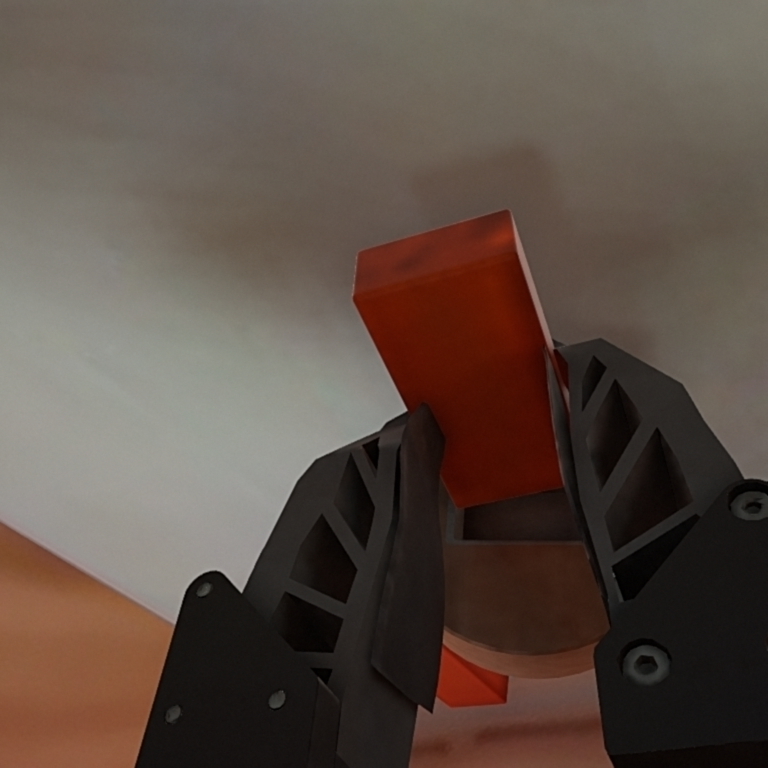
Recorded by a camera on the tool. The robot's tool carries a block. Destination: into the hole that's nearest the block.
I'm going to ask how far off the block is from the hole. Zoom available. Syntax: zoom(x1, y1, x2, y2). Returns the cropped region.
zoom(250, 100, 710, 560)
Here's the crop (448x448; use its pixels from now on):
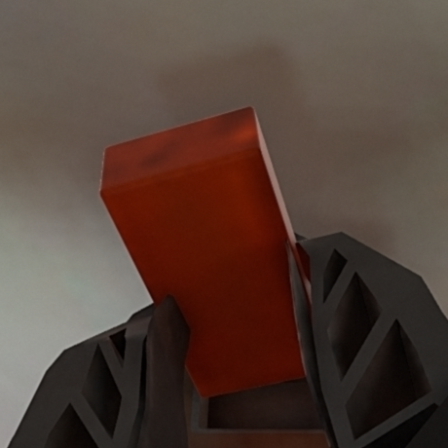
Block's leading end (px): x=263, y=362
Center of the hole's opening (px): x=268, y=393
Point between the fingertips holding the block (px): x=227, y=245
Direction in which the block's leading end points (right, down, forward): [0.35, 0.71, 0.62]
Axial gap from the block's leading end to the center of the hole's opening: 0.4 cm
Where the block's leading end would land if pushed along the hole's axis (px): x=264, y=369
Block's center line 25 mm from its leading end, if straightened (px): x=252, y=304
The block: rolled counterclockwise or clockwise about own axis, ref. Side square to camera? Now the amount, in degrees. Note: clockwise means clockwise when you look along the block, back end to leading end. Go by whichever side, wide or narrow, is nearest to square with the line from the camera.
10° clockwise
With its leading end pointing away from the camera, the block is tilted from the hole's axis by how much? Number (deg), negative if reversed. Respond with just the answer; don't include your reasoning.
-15
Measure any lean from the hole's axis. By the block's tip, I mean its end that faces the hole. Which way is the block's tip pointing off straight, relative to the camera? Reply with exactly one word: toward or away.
toward
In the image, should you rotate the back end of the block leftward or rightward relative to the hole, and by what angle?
Rightward, 7°
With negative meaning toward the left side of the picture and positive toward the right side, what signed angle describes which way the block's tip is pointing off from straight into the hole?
+7°
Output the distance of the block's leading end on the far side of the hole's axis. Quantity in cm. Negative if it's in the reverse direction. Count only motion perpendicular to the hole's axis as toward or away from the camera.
0.6
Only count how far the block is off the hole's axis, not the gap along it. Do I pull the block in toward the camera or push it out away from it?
Pull it in toward the camera, 6 mm.
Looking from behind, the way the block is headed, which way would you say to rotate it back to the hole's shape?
Clockwise.
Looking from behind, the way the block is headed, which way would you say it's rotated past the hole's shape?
Counterclockwise.
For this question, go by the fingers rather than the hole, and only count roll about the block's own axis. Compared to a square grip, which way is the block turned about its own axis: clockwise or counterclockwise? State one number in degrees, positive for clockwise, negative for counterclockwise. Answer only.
-3
